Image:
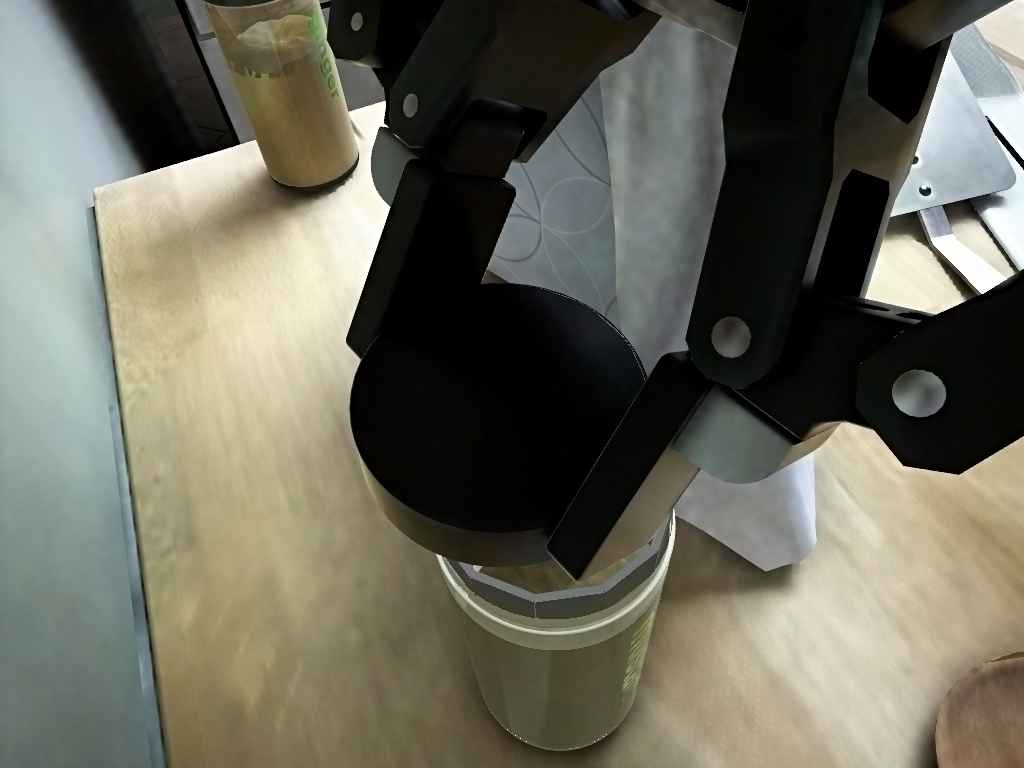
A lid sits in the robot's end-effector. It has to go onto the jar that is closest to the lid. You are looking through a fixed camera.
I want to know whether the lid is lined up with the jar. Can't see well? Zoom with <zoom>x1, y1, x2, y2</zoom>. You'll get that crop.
<zoom>310, 160, 860, 710</zoom>
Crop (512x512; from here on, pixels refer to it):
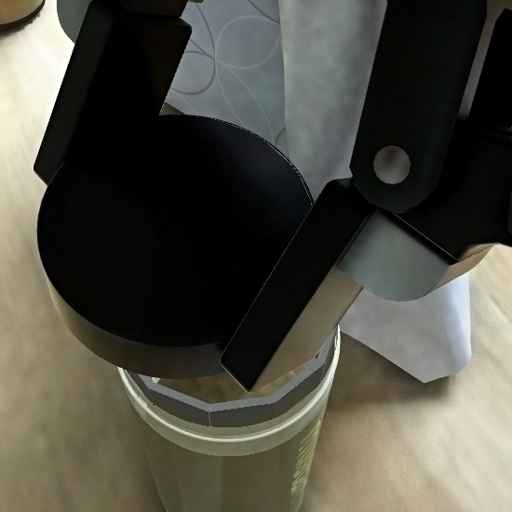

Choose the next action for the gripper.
Swing the lid's rear end 3 degrees left and 2 degrees away from the camera, pivoting on its leading end. Move the lid 7.8 mm right and 7.3 mm towards the camera. Then slide it straight on.

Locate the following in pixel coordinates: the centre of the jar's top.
(223, 299)

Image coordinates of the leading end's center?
(178, 254)

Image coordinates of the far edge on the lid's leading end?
(170, 154)

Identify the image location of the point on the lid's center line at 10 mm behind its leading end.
(177, 225)

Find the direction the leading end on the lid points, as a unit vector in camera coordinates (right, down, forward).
[0.01, 0.59, 0.81]

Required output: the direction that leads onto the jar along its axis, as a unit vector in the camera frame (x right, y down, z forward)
[0.07, 0.61, 0.79]

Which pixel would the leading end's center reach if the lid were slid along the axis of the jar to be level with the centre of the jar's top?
(180, 271)

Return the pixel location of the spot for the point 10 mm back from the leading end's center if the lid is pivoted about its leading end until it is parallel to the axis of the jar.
(174, 223)
